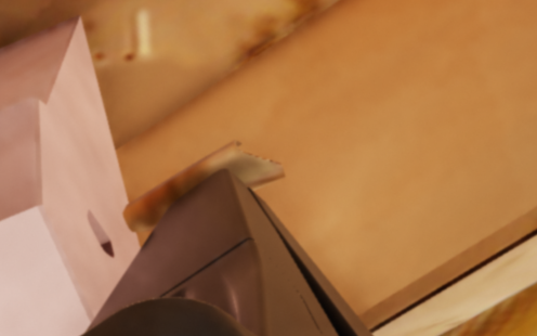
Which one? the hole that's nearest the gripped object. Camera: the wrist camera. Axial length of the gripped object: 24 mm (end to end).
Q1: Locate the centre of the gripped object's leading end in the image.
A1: (126, 219)

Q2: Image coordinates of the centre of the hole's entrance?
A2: (100, 236)

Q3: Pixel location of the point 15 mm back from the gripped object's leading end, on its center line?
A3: (220, 180)

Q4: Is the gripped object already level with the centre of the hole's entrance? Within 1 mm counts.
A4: No

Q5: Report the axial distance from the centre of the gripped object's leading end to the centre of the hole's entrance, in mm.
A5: 4.4

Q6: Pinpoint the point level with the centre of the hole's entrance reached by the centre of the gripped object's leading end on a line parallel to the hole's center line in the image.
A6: (98, 231)

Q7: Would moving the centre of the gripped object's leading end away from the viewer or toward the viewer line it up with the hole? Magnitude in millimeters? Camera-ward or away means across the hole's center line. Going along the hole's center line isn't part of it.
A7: 0.1 mm away

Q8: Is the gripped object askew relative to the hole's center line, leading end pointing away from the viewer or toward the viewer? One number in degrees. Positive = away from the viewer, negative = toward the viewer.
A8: +6
